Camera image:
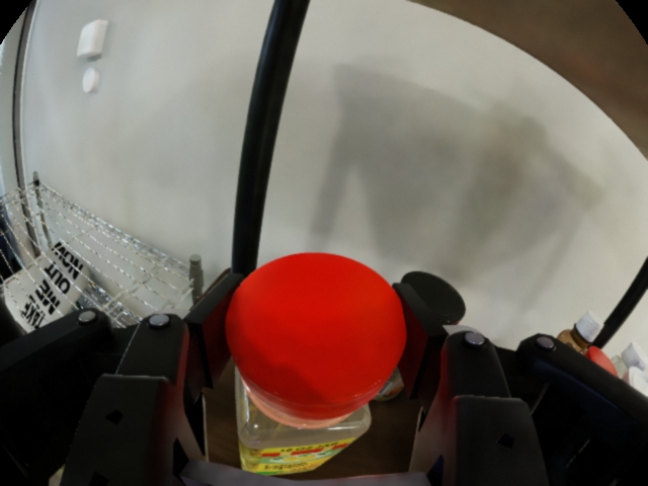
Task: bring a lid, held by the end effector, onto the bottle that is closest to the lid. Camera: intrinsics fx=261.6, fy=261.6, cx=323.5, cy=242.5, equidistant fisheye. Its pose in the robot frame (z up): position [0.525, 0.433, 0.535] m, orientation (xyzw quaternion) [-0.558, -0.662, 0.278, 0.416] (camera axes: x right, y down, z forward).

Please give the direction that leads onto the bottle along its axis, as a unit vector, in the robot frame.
[0.00, 0.00, -1.00]

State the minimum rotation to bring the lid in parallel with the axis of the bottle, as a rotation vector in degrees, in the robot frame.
[-10, -9, 0]

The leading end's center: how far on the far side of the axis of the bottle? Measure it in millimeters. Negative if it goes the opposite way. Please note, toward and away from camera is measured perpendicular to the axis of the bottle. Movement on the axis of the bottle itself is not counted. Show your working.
Leading end at (315, 344), bottle at (306, 367)
Gap along the axis ≈ 17.3 mm
Pushed straight on, it lands at (305, 368)
Its miss has a component of 1.4 px toward the camera
Scale that way ≈ 2.04 px/mm
Offset = 1.4 / 2.04 = 0.7 mm
Answer: -0.7

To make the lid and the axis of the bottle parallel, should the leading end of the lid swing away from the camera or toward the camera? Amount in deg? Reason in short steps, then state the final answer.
Leading end at (315, 344)
20 mm back along its center line: (317, 312)
If it were straight, that would be at (329, 305)
The difference has a component of 9.1 px toward the camera
At about 2.32 px/mm, that's 9.1 / 2.32 = 3.9 mm
Its upper end leans asin(3.9 / 20) = 11° that way, so its leading end points away from the camera
Answer: 11 degrees toward

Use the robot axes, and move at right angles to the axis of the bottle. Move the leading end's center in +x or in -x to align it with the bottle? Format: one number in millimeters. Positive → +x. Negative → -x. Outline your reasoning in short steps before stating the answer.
Move right ≈ -0.1 mm, along [0.23, 0.97, 0.00]
Move away from the camera ≈ 0.7 mm, along [-0.97, 0.23, 0.00]
x: -0.1 × 0.23 + 0.7 × -0.97 = -0.7 mm
Answer: -0.7
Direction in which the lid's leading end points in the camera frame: [-0.05, 0.77, 0.64]
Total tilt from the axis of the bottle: 14 degrees
